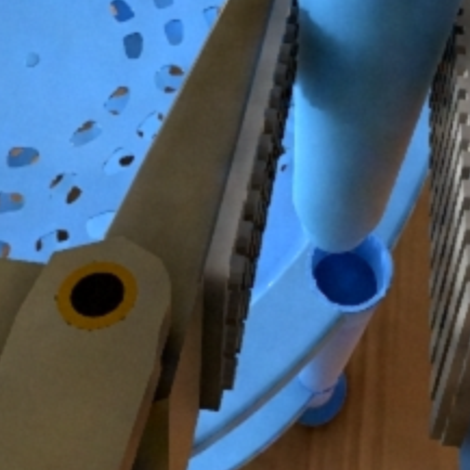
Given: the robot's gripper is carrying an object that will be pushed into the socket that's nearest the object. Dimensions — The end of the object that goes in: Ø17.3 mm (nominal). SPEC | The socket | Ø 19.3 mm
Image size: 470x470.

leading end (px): (336, 217)
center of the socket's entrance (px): (349, 266)
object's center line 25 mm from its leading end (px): (341, 186)
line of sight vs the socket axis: 12 degrees

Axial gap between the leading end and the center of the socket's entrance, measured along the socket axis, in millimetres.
Unclear from nearly end-on: roughly 11 to 37 mm. A look from the side would help.
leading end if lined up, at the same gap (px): (355, 246)
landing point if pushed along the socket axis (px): (331, 239)

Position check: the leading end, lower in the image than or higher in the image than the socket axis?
higher

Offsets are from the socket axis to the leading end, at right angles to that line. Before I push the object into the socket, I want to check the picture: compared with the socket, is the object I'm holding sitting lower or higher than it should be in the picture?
higher

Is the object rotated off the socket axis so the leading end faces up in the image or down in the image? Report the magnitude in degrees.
0 degrees
